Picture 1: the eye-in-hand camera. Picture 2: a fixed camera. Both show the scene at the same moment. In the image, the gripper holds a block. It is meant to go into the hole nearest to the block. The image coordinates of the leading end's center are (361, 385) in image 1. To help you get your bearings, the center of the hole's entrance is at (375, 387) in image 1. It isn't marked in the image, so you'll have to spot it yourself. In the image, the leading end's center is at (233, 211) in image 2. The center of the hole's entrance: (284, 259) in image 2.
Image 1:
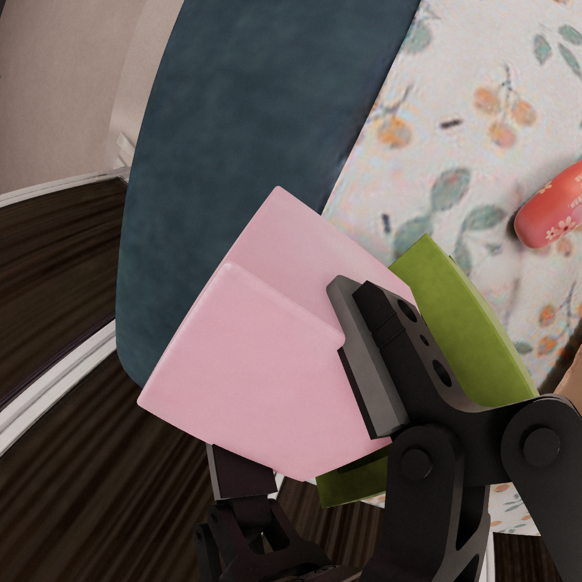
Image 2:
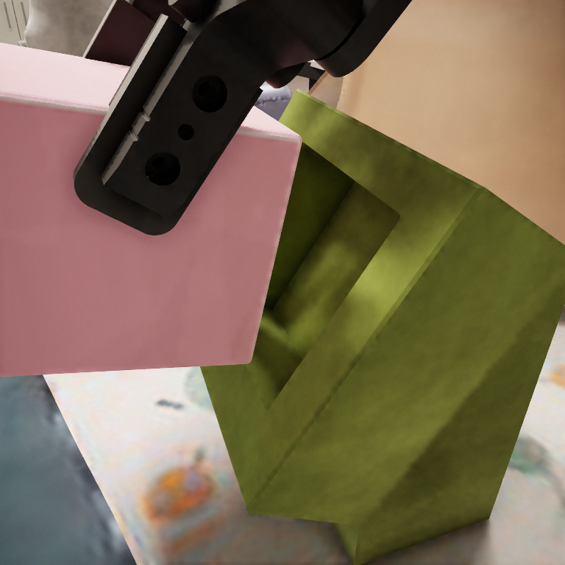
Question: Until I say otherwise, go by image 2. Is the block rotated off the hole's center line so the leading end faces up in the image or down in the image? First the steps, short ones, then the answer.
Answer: Leading end at (233, 211)
50 mm back along its center line: (50, 199)
If it were straight, that would be at (65, 131)
The difference has a component of 68.6 px down in the image
At about 3.95 px/mm, that's 68.6 / 3.95 = 17.4 mm
Its back end leans asin(17.4 / 50) = 20° that way, so its leading end points up in the image
So: Up
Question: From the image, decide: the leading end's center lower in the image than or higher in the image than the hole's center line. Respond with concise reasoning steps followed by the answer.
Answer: Leading end at (233, 211), hole at (284, 259)
Gap along the axis ≈ 20.4 mm
Pushed straight in, it lands at (287, 236)
Its miss has a component of 21.6 px up in the image
Scale that way ≈ 3.16 px/mm
Offset = 21.6 / 3.16 = 6.8 mm
So: Higher
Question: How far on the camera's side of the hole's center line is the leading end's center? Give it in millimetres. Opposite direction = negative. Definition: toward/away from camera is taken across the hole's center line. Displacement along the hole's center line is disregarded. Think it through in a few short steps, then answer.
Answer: Image 2: leading end at (233, 211), hole at (284, 259)
Image 1: leading end at (361, 385), hole at (375, 387)
Let g be the gap along the axis, d the offset away from image 2's camera, and s the offset downward in image 2
s ≈ -6.8 mm
In image 2 it looks 19.7 mm out along the axis: 0.86 g + 0.51 d + 0.01 s = 19.7
In image 1 it looks 5.5 mm out along the axis: 0.59 g - 0.49 d + 0.64 s = 5.5
Solving: g = 20.4 mm, d = 4.4 mm
So: -4.4
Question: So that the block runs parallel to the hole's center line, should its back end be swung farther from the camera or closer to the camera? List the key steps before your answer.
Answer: If it were straight, the block would be seen about 67° from end-on
It's seen about 70° from end-on
Its back end leans 70 - 67 = 3° farther from the camera, so its leading end points closer to the camera
So: Closer
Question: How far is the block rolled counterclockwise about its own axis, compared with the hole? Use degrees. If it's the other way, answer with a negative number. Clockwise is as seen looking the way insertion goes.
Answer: +1
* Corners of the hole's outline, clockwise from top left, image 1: (312, 366), (408, 290), (470, 414), (338, 475)
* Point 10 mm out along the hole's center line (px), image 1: (362, 384)
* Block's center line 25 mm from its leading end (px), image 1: (312, 357)
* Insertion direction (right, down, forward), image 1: [0.77, 0.35, 0.54]
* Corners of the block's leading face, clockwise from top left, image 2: (218, 80), (305, 136), (252, 365), (191, 254)
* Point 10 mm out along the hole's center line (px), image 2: (258, 247)
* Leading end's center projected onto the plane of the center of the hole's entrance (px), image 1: (389, 391)
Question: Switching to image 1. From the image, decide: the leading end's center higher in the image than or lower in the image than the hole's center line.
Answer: Lower
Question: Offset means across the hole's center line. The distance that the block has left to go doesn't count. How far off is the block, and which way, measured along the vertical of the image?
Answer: 0.7 mm toward the bottom
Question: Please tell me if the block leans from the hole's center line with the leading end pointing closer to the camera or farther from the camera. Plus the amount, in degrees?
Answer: 15° closer
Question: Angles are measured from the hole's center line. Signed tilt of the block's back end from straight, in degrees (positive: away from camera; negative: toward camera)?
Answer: +15°
